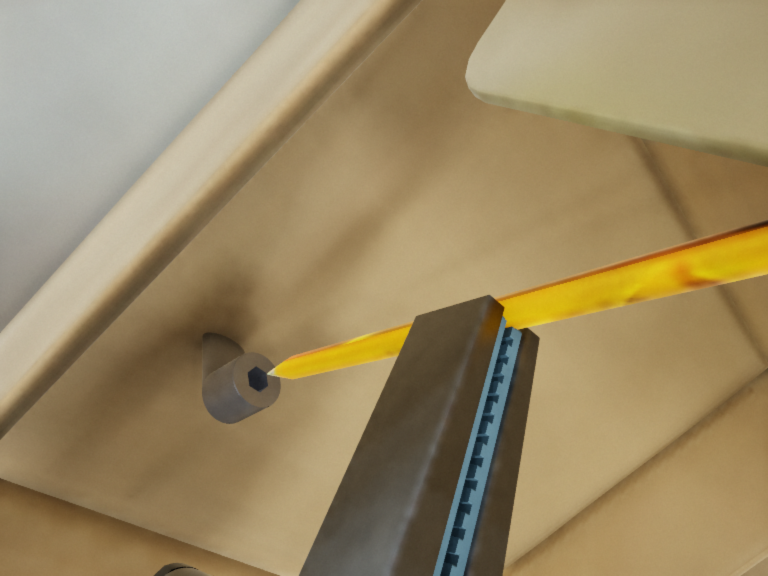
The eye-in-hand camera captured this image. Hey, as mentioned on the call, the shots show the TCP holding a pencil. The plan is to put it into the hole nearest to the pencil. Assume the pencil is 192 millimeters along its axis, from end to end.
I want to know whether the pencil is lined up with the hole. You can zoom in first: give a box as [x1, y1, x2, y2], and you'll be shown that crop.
[220, 300, 330, 410]
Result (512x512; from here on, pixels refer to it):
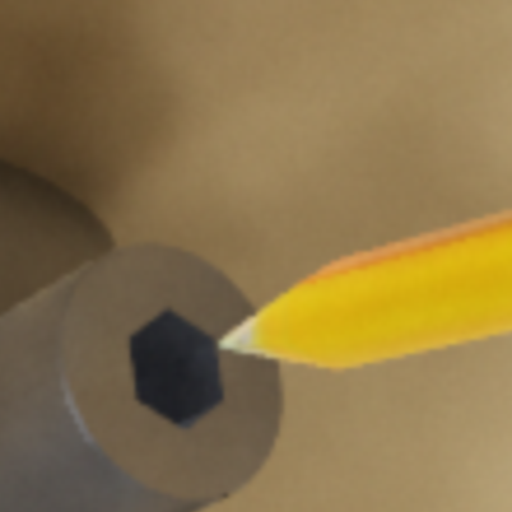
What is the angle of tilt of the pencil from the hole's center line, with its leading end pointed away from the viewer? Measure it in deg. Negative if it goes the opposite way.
18
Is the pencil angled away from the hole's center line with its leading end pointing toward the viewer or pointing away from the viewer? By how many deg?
18° away
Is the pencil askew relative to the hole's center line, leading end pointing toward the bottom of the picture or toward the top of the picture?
Up
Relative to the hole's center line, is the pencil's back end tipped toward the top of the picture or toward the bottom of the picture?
Down
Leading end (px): [222, 343]
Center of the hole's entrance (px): [176, 369]
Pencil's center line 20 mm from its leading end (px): [342, 313]
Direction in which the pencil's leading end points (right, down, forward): [-0.60, 0.23, 0.76]
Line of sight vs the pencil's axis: 27°
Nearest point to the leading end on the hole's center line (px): [223, 343]
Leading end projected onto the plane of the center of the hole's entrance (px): [175, 369]
